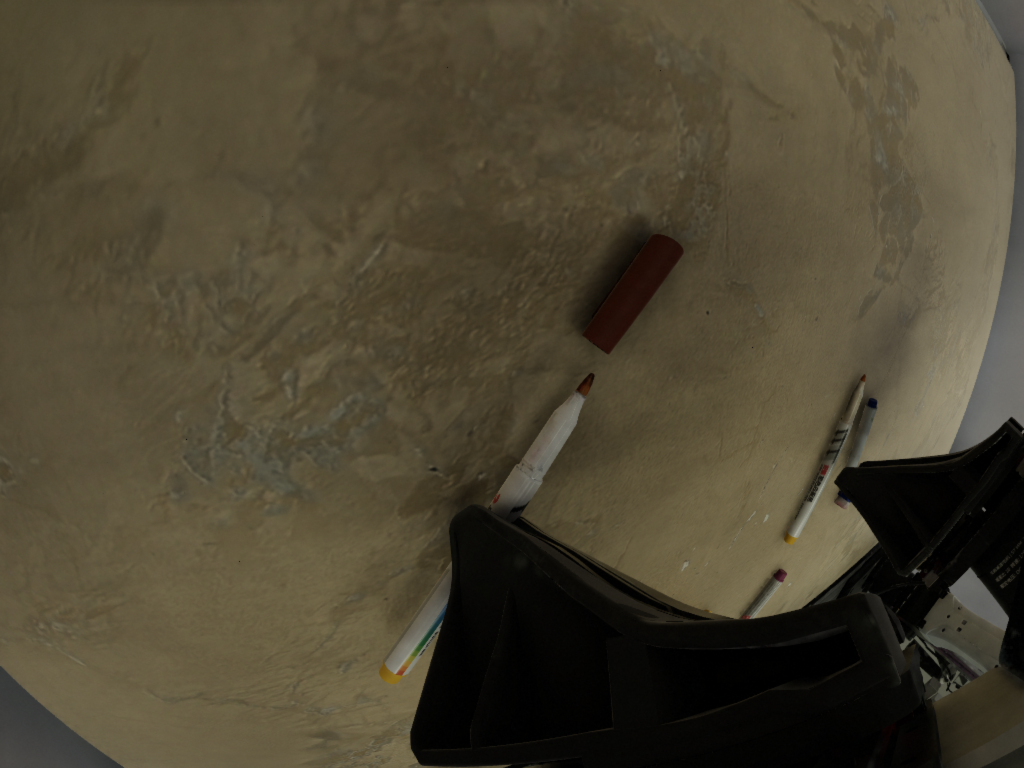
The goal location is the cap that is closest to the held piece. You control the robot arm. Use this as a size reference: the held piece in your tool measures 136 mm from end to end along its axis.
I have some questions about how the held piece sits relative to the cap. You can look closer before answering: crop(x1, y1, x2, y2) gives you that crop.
crop(510, 310, 670, 470)
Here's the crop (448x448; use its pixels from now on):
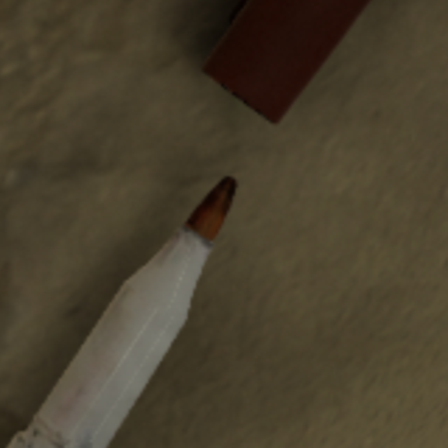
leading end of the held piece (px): (233, 177)
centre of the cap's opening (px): (238, 97)
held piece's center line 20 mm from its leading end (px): (135, 332)
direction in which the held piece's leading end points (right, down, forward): [0.53, -0.85, -0.07]
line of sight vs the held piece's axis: 87°
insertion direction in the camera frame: [0.58, -0.80, -0.15]
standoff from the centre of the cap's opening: 7.5 mm
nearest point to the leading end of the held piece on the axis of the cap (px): (199, 150)
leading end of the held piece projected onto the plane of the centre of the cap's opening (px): (274, 122)
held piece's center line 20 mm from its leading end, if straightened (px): (123, 322)
